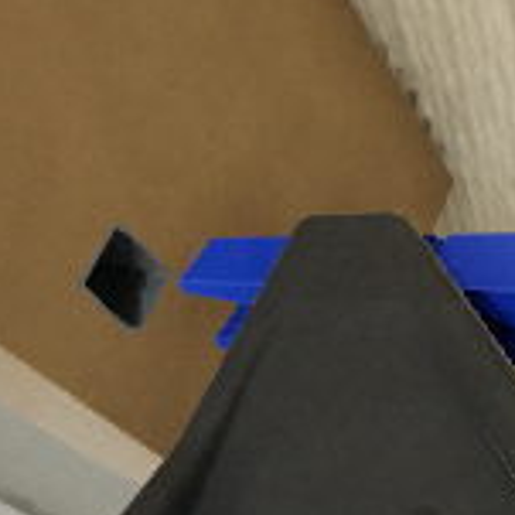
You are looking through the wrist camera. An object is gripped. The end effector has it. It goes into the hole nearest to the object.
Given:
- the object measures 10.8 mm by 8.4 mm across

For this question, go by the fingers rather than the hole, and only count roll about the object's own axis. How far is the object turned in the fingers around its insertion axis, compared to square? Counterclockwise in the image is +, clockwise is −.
-16.5°
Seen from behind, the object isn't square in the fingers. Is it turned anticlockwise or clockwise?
clockwise
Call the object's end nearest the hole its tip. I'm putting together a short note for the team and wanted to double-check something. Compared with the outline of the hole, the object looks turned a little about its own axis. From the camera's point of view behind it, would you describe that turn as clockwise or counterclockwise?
Clockwise
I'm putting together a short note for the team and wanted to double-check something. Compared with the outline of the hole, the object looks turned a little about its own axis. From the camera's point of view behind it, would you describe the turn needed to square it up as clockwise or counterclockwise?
Counterclockwise
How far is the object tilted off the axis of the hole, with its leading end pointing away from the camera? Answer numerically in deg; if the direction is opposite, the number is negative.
0.0
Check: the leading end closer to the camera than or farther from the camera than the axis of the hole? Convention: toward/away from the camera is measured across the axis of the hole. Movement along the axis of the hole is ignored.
Closer
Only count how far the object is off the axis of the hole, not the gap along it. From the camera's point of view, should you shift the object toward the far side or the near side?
The far side
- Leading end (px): x=214, y=293
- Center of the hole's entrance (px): x=127, y=279
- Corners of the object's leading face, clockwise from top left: x=210, y=236, x=249, y=304, x=218, y=350, x=175, y=281
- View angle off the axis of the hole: 42.9 degrees
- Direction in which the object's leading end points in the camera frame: [-0.75, 0.01, 0.67]
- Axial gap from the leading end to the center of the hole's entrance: 17.8 mm
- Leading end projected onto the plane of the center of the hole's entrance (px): x=113, y=272
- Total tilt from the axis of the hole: 8.0 degrees
